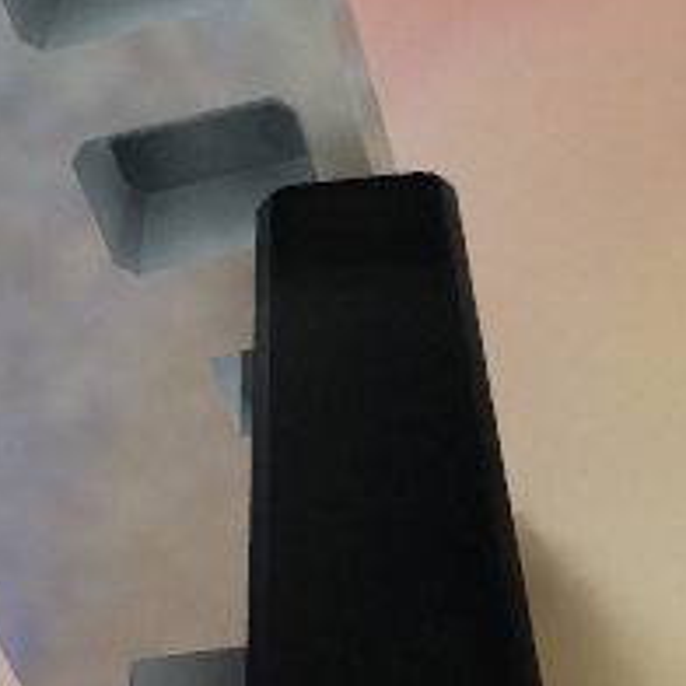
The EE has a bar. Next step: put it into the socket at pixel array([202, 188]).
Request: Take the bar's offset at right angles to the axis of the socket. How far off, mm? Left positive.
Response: -13.1 mm

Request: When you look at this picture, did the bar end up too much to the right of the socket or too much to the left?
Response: right

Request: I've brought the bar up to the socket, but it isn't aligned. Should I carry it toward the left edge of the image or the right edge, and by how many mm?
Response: The left edge, 13.1 mm

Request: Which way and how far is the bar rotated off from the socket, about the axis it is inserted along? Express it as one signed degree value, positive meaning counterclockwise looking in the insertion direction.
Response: -9°

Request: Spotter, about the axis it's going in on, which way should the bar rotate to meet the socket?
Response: Counterclockwise

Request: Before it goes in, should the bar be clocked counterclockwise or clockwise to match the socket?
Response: counterclockwise
